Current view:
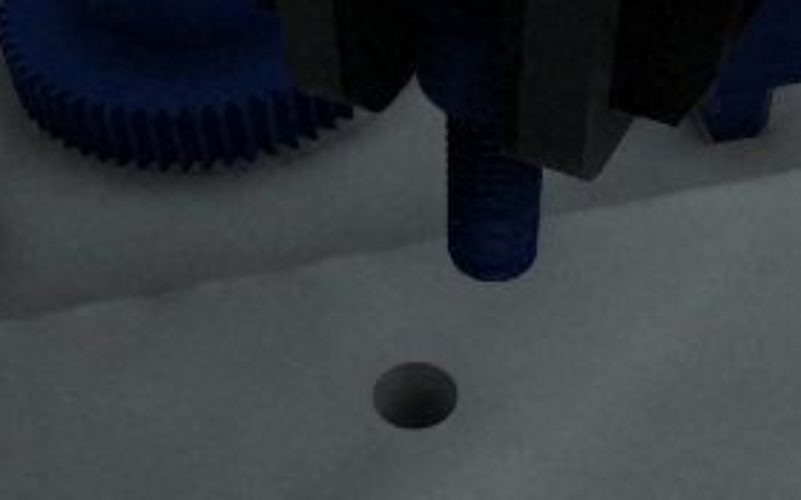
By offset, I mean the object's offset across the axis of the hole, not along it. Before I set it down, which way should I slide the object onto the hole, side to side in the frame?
Left
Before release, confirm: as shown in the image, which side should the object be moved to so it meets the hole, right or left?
Left
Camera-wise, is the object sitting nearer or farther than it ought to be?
nearer
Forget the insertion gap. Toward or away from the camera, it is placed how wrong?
Too much toward the camera
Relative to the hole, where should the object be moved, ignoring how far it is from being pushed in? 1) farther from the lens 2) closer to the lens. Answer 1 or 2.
1
